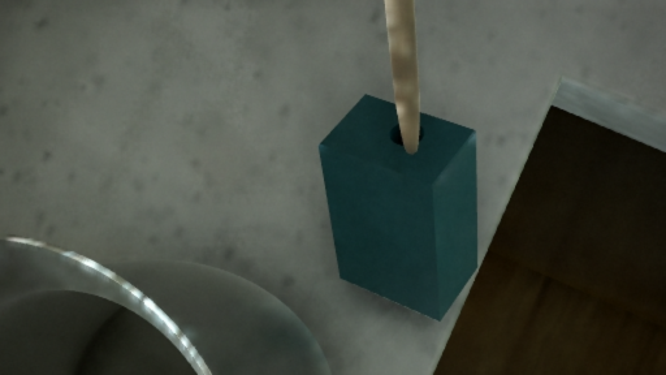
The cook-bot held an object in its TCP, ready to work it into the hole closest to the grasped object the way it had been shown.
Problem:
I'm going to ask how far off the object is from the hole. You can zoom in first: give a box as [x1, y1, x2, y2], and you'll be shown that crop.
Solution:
[310, 90, 460, 240]
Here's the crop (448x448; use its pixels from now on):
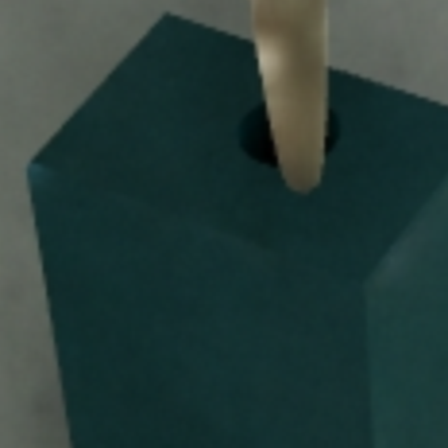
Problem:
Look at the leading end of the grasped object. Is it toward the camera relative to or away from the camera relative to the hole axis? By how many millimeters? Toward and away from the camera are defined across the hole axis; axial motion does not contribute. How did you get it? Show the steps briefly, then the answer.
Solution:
Leading end at [303, 186], hole at [288, 131]
Gap along the axis ≈ 2.2 mm
Pushed straight in, it lands at [304, 207]
Its miss has a component of 76.8 px toward the camera
Scale that way ≈ 8.98 px/mm
Offset = 76.8 / 8.98 = 8.6 mm
=> Toward, 8.6 mm
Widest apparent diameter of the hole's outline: 105 px
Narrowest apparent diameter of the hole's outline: 70 px
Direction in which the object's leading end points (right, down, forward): [0.12, 0.72, 0.69]
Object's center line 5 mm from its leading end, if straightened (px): [299, 135]
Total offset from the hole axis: 8.6 mm
